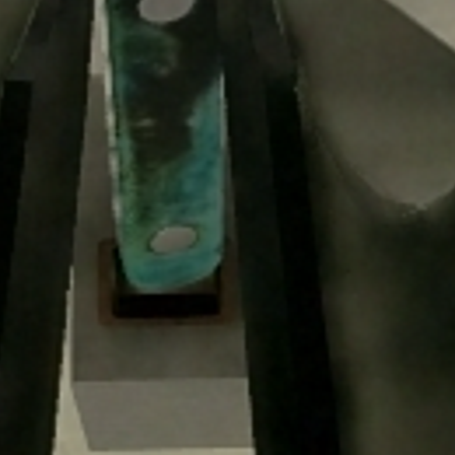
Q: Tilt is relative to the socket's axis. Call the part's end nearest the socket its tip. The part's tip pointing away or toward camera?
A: toward
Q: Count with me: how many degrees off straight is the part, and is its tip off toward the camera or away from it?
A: 13 degrees, toward the camera.
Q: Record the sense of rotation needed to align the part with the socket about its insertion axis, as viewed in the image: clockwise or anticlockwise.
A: clockwise
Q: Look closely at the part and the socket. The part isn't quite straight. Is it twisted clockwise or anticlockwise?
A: anticlockwise
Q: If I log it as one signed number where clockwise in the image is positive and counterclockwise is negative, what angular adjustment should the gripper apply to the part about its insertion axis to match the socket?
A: 11°
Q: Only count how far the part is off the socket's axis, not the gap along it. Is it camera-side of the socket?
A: No.
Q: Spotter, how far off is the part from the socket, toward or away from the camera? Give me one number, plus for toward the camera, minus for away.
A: -2 mm
